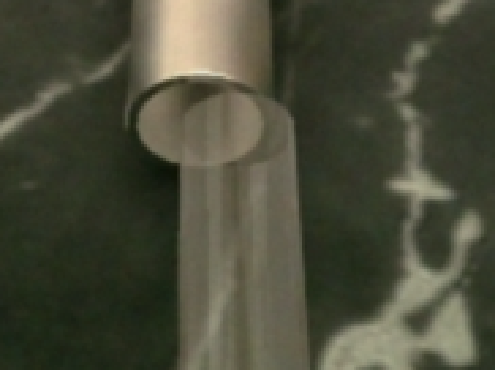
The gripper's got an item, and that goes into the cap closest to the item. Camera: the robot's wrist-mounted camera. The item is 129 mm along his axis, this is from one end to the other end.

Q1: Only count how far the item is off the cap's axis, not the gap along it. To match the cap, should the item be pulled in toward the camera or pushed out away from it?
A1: Pushed out
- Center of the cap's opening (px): (200, 125)
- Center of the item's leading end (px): (237, 129)
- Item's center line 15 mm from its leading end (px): (240, 268)
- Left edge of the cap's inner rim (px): (136, 125)
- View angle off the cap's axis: 49.0°
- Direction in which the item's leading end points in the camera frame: [0.00, -0.66, 0.76]
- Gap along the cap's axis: 3 mm
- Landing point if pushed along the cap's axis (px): (236, 107)
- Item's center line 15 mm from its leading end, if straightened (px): (239, 266)
